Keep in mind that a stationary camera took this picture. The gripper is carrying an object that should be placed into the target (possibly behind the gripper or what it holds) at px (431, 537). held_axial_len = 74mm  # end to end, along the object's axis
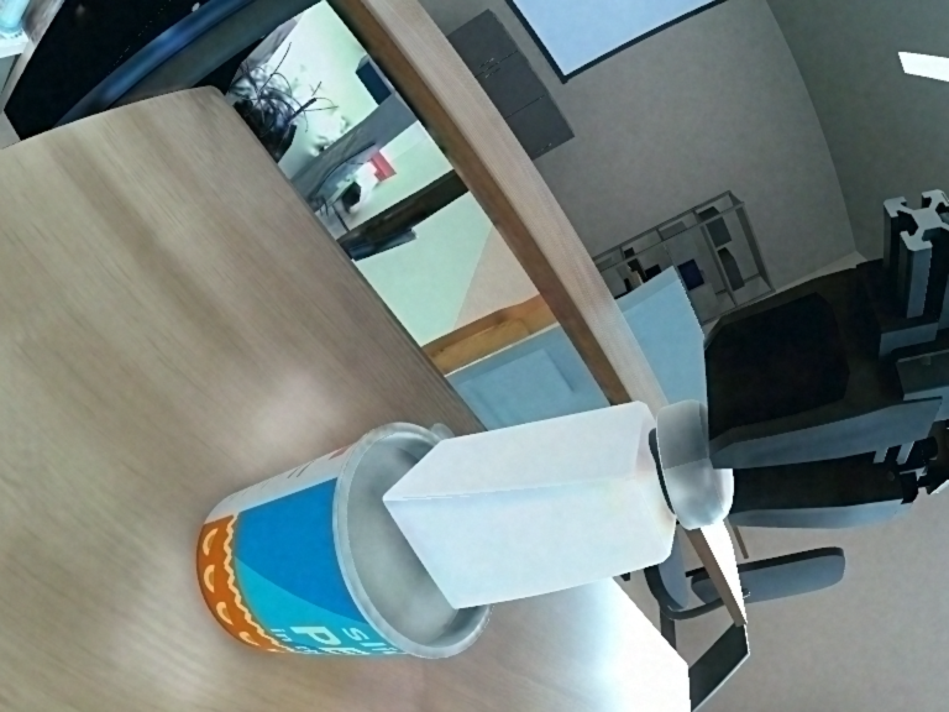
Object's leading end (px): (446, 520)
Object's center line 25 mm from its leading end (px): (526, 506)
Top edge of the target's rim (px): (403, 431)
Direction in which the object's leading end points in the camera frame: [-0.80, 0.32, 0.50]
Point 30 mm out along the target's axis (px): (527, 511)
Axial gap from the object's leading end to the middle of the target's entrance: 5.3 mm
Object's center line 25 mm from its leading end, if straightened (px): (526, 496)
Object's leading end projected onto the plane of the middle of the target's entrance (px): (431, 524)
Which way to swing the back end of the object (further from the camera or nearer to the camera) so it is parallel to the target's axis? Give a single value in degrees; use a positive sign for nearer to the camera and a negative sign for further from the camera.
-3.6
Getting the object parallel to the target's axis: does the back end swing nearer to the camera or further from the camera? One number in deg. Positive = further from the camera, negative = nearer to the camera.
3.6
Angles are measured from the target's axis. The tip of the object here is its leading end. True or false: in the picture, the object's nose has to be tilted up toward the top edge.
False
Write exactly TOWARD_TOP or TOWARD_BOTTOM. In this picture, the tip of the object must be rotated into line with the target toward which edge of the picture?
TOWARD_BOTTOM
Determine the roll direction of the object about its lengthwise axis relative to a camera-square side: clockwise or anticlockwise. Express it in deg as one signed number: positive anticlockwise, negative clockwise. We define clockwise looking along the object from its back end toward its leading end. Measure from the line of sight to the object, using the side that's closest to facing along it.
31.8
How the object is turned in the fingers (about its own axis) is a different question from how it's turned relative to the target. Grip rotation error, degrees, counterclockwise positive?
-32.6°
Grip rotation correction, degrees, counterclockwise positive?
+32.6°
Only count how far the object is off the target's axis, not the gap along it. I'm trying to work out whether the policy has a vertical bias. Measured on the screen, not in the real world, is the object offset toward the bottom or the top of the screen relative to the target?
Top
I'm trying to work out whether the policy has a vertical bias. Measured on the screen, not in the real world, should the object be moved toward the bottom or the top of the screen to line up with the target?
Bottom
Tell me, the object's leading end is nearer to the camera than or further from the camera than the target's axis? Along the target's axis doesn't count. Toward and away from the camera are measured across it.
Further
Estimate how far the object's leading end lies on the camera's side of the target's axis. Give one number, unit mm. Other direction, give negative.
-1.6
